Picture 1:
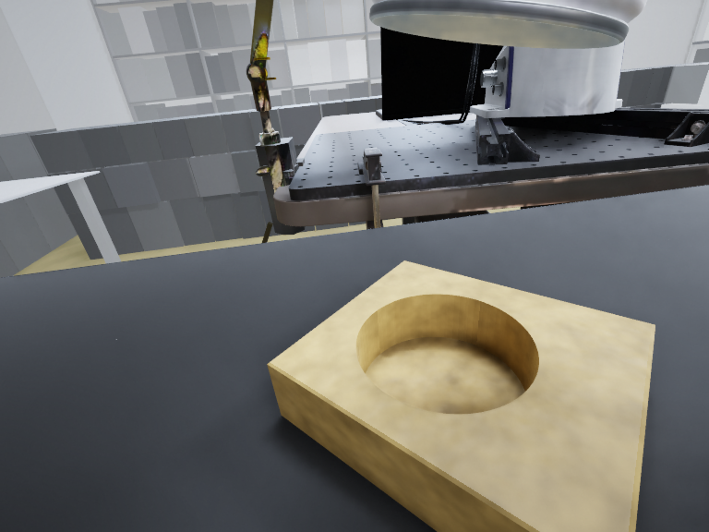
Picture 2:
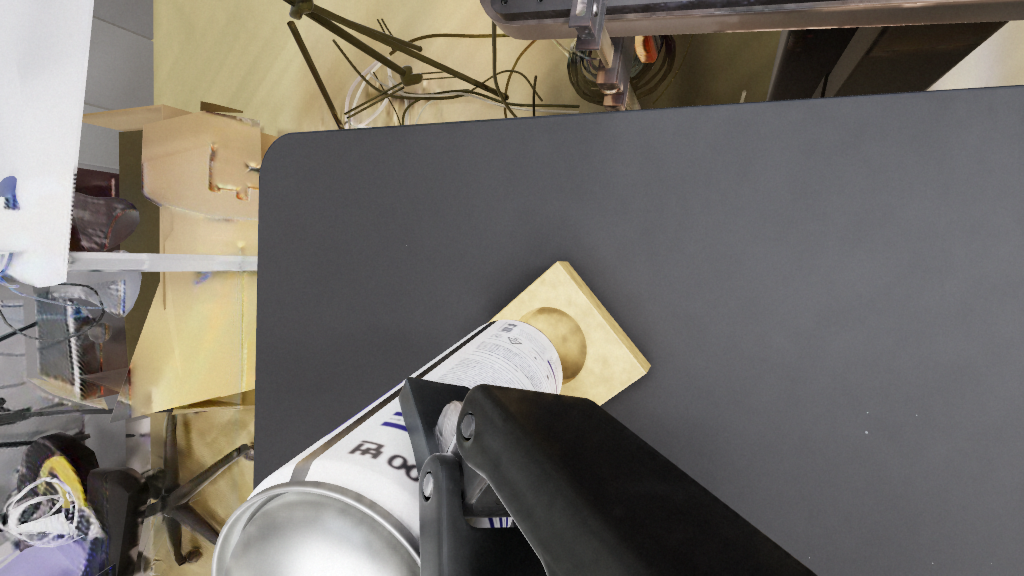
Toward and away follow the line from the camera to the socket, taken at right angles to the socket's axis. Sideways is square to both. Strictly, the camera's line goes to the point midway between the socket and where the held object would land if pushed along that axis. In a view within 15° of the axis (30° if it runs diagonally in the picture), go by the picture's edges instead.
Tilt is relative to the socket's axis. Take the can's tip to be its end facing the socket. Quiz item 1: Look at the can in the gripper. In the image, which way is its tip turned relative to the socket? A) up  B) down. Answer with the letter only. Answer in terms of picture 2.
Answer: A

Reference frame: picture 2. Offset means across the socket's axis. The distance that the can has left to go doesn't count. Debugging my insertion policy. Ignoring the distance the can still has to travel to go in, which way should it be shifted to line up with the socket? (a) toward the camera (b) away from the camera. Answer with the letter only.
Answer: b

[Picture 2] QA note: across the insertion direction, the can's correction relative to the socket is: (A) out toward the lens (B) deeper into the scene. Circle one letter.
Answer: B

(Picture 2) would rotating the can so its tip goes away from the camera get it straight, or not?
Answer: no

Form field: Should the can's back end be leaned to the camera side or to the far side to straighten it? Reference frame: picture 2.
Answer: The back end should be leaned 7° to the far side.
